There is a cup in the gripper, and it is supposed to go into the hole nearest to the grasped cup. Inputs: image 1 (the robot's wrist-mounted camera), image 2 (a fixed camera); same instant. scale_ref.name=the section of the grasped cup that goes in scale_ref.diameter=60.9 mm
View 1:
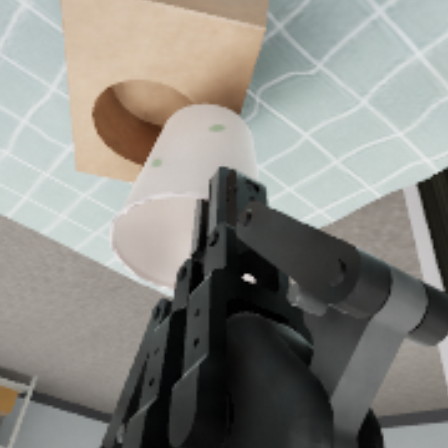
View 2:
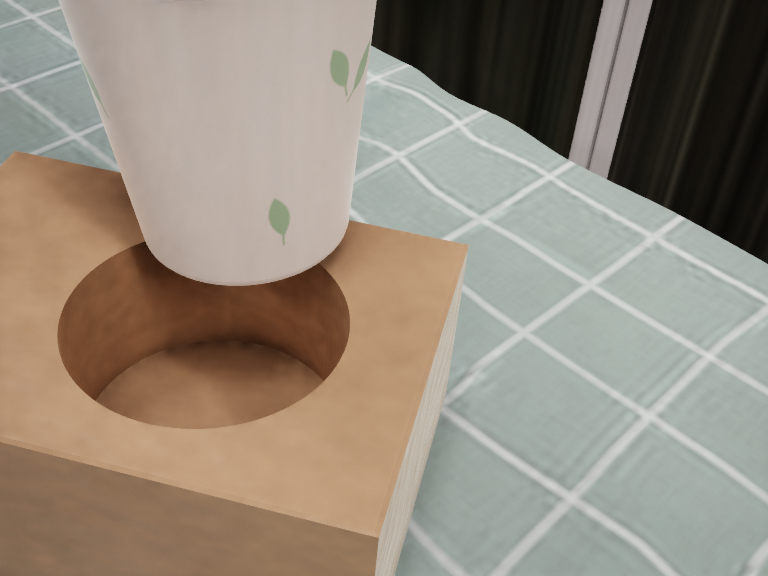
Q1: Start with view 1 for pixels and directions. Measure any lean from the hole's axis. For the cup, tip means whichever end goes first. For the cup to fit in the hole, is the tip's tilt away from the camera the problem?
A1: Yes
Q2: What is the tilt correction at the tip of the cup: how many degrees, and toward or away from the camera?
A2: 4° toward the camera
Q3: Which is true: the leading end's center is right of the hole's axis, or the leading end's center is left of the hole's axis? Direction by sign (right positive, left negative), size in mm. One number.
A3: 33.5
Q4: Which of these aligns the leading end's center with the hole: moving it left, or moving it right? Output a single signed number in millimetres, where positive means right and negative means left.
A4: -33.5
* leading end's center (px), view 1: x=207, y=139
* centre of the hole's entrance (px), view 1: x=149, y=128
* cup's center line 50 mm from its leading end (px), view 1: x=197, y=204
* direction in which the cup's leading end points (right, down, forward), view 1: [0.09, -0.71, 0.70]
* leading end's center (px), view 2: x=247, y=226
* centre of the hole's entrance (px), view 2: x=206, y=319
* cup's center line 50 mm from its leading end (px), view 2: x=228, y=44
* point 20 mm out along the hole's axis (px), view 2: x=201, y=251
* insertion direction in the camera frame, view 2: [-0.06, 0.75, 0.66]
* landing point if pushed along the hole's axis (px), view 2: x=247, y=231
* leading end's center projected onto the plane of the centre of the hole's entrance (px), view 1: x=208, y=137
